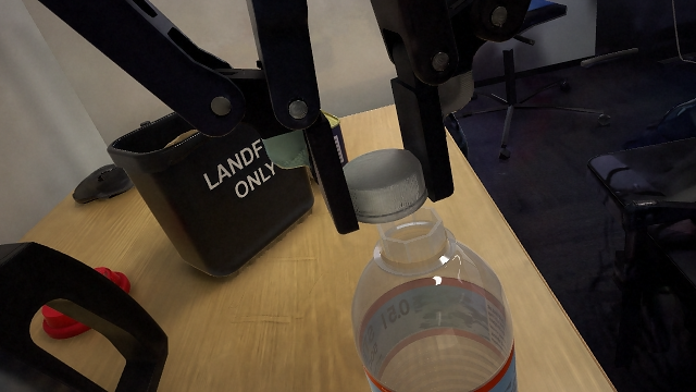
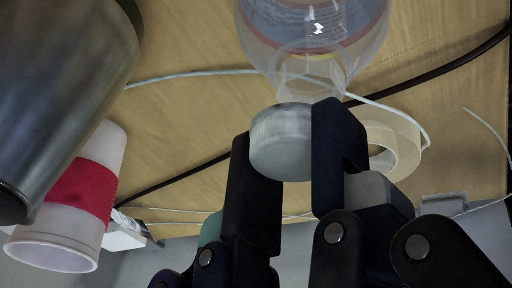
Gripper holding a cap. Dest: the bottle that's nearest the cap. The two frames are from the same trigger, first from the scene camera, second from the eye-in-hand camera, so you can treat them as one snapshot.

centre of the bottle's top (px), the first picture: [408, 222]
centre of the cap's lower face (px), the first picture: [385, 198]
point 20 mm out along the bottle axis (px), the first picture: [398, 174]
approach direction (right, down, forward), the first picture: [0.24, 0.84, 0.49]
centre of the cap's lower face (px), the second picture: [293, 130]
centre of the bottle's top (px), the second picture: [309, 95]
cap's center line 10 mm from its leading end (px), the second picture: [293, 155]
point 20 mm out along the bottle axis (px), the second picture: [309, 143]
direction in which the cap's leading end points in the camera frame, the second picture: [0.07, -0.82, 0.56]
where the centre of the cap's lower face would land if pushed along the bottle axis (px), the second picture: [294, 101]
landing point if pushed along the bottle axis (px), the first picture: [392, 227]

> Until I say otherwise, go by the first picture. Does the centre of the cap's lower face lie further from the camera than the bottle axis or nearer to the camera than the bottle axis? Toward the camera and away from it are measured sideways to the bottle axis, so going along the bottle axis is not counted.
nearer

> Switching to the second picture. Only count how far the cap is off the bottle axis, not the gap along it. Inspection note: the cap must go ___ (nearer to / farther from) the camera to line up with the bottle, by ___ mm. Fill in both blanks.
Nearer to, 3.1 mm

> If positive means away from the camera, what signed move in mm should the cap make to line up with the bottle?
-3.1 mm
